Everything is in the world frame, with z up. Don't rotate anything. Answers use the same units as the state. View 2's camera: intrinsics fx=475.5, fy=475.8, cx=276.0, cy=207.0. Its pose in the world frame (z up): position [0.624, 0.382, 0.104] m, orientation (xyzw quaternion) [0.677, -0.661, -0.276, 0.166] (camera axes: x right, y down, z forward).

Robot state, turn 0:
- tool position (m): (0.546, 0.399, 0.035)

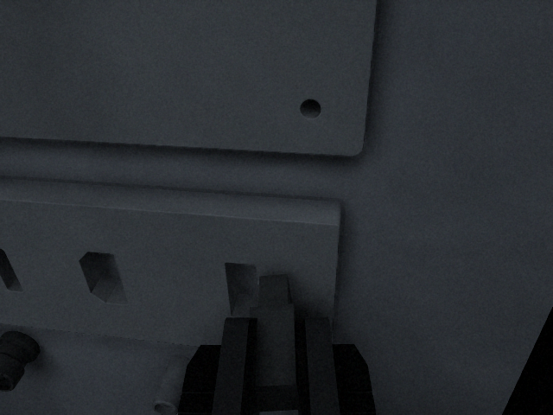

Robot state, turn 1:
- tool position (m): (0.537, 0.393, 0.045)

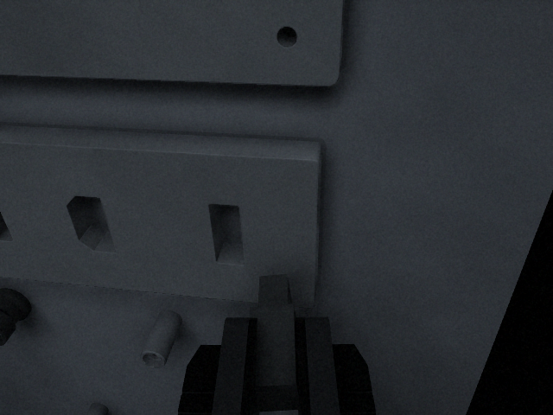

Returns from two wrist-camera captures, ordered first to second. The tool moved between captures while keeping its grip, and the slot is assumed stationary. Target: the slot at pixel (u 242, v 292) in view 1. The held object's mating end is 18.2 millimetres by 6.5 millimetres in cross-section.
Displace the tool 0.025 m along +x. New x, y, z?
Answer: (0.562, 0.393, 0.045)

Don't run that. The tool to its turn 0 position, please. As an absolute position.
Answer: (0.546, 0.399, 0.035)
